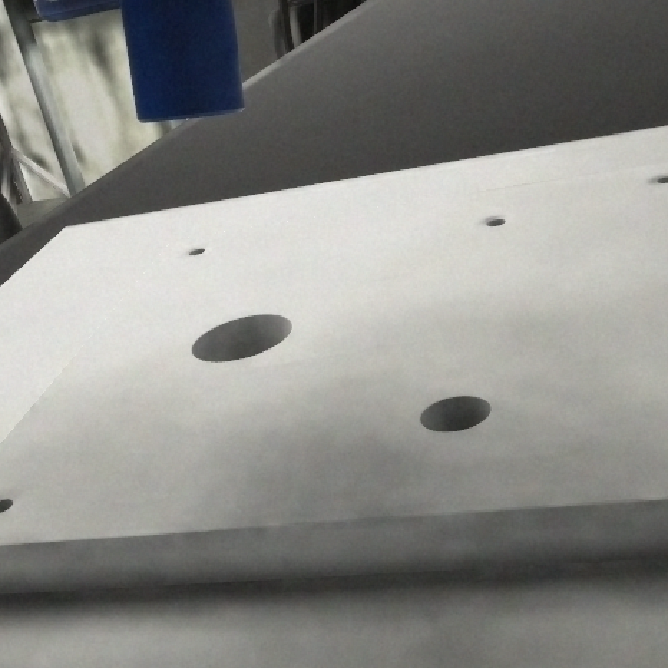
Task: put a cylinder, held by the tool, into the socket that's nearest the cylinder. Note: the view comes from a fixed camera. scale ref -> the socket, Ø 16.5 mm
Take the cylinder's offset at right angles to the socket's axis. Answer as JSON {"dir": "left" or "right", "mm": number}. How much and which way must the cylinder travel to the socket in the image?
{"dir": "left", "mm": 1.8}
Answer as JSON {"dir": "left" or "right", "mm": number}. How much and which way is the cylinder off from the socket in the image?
{"dir": "right", "mm": 1.8}
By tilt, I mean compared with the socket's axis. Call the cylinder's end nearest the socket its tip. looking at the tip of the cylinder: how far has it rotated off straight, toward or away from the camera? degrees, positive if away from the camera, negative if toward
-10°
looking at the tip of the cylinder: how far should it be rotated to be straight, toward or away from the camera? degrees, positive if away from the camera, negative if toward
+10°
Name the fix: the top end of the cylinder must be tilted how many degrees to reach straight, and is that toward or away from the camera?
10 degrees toward the camera
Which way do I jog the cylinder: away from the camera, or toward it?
away
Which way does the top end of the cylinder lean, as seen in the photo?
Right
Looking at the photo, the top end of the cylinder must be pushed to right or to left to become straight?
left
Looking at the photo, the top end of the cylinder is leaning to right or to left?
right
